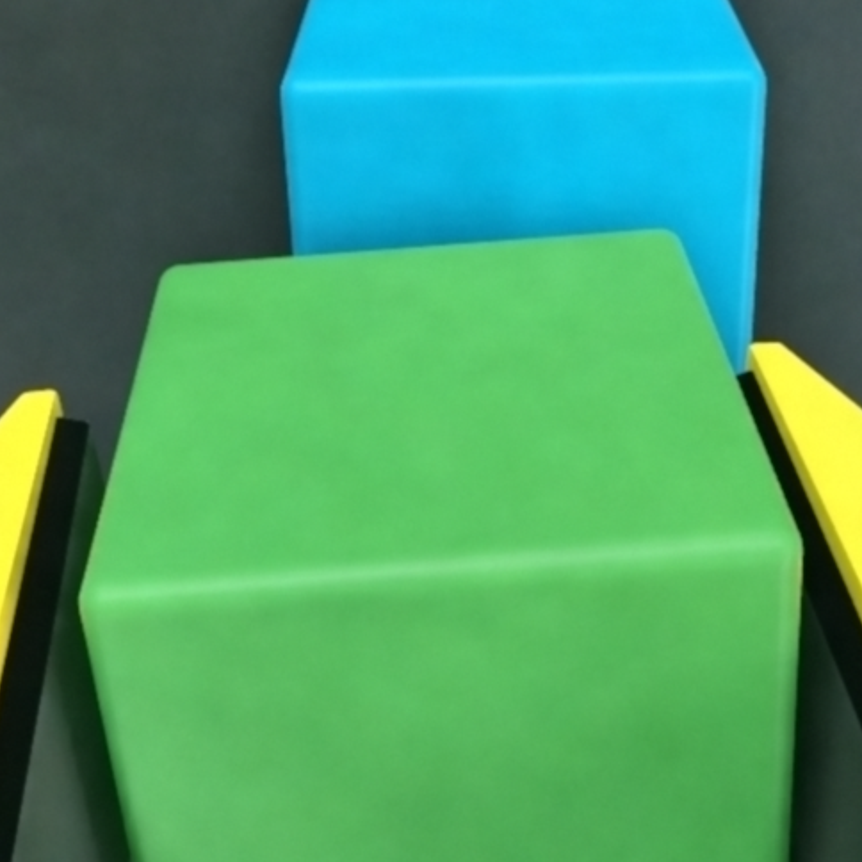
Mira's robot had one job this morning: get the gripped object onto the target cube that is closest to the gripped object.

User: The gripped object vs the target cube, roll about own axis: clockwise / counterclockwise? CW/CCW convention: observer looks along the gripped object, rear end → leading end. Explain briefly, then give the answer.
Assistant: Across its leading end, its midline runs from [193, 476] to [677, 437]
Matched to the target cube, that would run from [192, 469] to [677, 444]
So it's rolled about 2° counterclockwise
So: counterclockwise
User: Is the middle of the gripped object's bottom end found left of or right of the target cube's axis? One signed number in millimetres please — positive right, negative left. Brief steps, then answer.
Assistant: Leading end at [436, 456], target cube at [524, 293]
Gap along the axis ≈ 8.6 mm
Pushed straight on, it lands at [439, 384]
Its miss has a component of 86.4 px left
Scale that way ≈ 15.18 px/mm
Offset = 86.4 / 15.18 = 5.7 mm
So: -5.7
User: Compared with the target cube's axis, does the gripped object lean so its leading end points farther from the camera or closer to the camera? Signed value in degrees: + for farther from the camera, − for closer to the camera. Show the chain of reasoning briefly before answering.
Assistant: If it were straight, the gripped object would be seen about 34° from end-on
It's seen about 34° from end-on
Its rear end leans 34 - 34 = 0°
So: 0
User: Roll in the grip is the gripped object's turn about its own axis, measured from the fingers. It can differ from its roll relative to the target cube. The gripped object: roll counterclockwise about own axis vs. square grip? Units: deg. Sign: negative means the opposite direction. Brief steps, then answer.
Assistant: Across its leading end, its midline runs from [193, 476] to [677, 437]
Square in the fingers, that would run from [192, 471] to [677, 442]
So it's rolled about 1° counterclockwise
So: 1
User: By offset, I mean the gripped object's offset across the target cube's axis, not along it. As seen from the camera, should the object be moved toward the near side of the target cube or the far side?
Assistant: near
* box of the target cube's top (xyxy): [275, 68, 772, 491]
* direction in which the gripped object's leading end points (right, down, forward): [-0.05, -0.43, 0.90]
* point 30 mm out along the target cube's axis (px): [543, 587]
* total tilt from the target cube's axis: 4 deg
